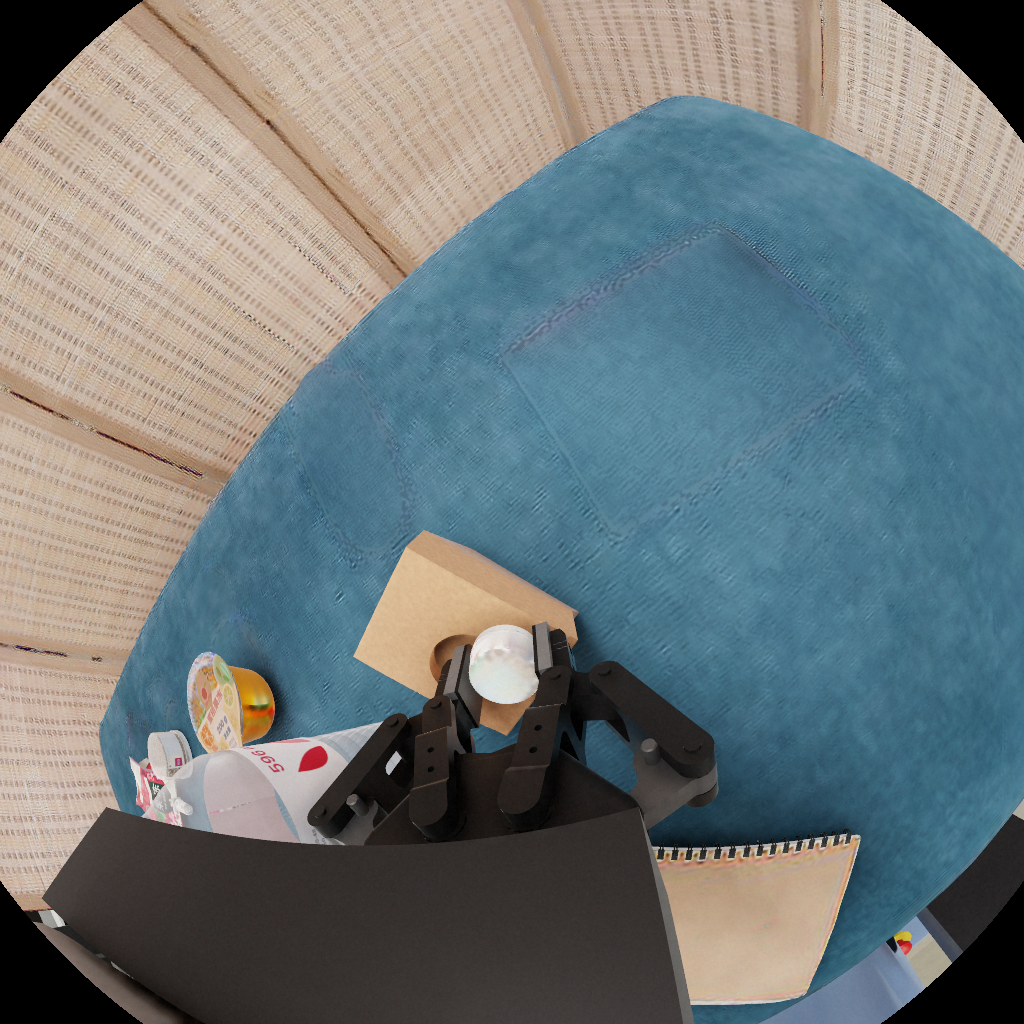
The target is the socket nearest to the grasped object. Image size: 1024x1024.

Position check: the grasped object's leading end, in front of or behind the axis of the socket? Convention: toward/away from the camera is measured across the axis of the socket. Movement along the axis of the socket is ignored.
In front

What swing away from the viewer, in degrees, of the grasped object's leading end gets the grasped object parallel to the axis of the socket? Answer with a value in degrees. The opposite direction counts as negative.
2.4

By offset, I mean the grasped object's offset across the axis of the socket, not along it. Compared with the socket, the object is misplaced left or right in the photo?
Right

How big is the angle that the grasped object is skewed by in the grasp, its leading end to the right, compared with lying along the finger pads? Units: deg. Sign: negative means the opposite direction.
-0.9

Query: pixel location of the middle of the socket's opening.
(467, 667)

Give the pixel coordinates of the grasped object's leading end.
(506, 653)

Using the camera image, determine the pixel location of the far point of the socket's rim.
(461, 697)

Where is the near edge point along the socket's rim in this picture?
(473, 634)

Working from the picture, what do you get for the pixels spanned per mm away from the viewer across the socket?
1.7

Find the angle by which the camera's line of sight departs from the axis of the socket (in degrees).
32.7

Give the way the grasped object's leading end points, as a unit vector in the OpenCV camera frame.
[0.03, -0.24, 0.97]

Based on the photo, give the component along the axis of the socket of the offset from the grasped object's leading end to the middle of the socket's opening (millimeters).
8.9

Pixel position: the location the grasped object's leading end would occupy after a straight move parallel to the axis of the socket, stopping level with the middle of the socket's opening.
(507, 644)

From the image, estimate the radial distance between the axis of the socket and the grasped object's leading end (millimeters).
24.7
